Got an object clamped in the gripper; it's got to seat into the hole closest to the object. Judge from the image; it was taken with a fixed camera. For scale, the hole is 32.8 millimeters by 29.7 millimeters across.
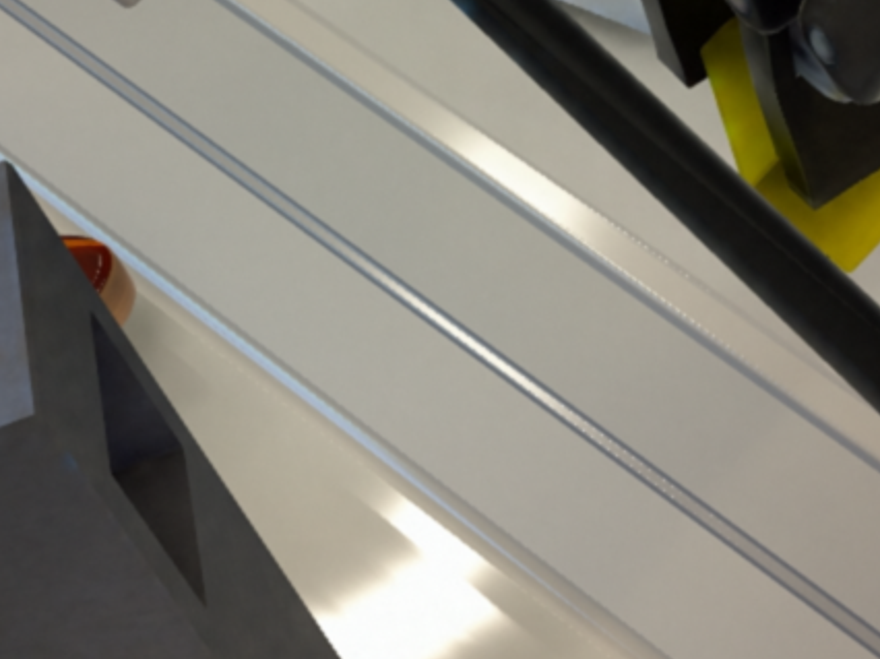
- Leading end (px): [770, 158]
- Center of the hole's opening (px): [148, 460]
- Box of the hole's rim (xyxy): [89, 306, 207, 611]
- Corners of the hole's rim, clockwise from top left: [89, 306], [183, 447], [207, 611], [110, 473]

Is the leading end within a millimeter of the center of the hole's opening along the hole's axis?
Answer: No
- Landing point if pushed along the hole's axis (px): [131, 393]

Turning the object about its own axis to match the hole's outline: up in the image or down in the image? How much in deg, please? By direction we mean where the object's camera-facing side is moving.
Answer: Up, 10°

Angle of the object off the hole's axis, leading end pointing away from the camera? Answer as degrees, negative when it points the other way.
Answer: 13

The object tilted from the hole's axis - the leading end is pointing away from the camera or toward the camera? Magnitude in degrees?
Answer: Away, 13°

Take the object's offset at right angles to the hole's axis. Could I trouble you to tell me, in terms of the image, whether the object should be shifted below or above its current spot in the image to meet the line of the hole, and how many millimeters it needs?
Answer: Below, 9.3 mm

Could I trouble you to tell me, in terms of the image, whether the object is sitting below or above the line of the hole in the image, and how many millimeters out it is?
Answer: Above, 9.3 mm

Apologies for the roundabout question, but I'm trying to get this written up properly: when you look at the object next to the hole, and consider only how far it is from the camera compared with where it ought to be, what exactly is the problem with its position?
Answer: It's too far from the camera

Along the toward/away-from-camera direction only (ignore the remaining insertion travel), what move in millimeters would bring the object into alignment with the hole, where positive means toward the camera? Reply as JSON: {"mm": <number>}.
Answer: {"mm": 3.8}
